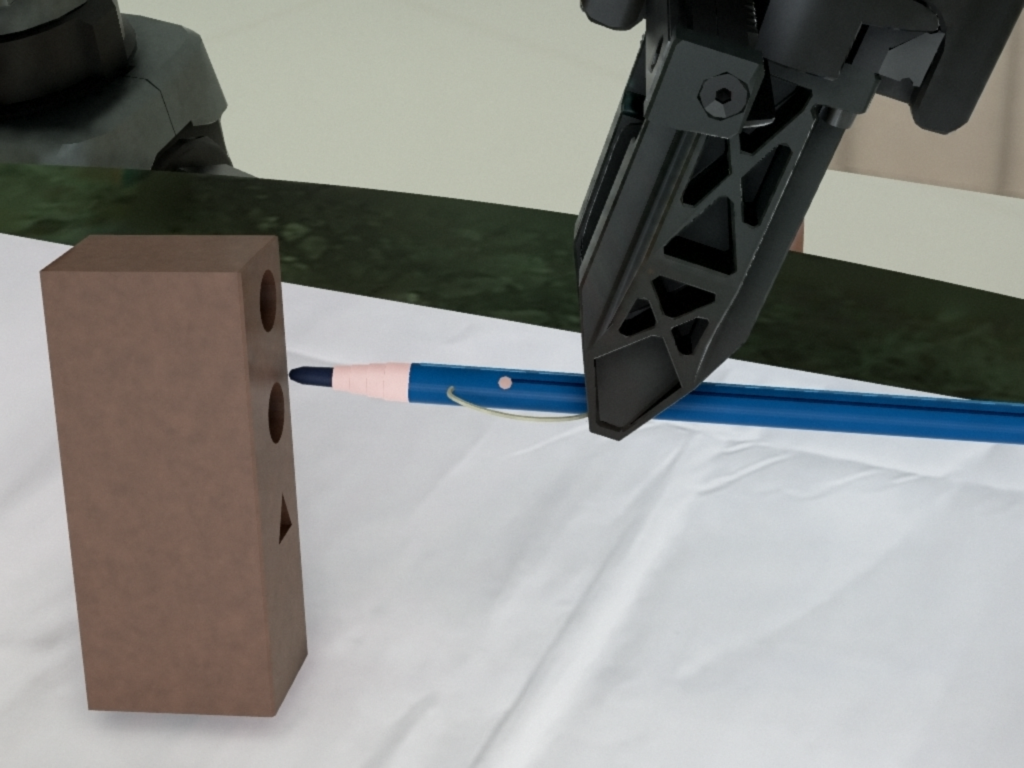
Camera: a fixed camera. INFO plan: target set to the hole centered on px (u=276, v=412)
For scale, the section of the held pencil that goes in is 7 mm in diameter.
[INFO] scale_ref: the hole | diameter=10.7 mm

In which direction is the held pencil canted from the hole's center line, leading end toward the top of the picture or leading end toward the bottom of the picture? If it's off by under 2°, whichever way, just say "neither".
Up

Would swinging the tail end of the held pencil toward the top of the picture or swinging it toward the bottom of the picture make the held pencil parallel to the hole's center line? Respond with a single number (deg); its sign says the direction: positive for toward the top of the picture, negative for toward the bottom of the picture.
3

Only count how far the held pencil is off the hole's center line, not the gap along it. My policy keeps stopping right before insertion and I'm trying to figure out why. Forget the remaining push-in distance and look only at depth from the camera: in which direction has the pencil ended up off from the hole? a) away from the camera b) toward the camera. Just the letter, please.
a

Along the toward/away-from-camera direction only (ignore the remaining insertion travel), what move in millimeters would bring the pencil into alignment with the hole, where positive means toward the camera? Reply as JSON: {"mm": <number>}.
{"mm": 3.5}

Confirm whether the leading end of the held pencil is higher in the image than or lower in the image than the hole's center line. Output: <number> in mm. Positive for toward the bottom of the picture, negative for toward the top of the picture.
-6.7

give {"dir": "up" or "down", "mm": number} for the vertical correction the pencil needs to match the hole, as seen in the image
{"dir": "down", "mm": 6.7}

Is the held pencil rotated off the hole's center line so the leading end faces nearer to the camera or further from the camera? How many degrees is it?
Nearer, 5°

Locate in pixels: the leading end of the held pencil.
[288, 374]

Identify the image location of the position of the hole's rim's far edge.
[284, 412]

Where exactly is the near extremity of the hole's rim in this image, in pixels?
[268, 413]

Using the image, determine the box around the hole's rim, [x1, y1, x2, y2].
[268, 381, 284, 443]

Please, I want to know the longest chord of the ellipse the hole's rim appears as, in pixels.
62 px

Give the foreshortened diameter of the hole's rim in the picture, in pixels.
16 px

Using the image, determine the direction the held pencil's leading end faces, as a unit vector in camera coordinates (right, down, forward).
[-1.00, -0.07, 0.05]

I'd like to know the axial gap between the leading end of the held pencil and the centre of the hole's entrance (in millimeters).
1.1 mm

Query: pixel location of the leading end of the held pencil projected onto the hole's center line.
[282, 413]

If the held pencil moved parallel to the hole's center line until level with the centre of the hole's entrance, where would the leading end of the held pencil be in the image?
[282, 374]
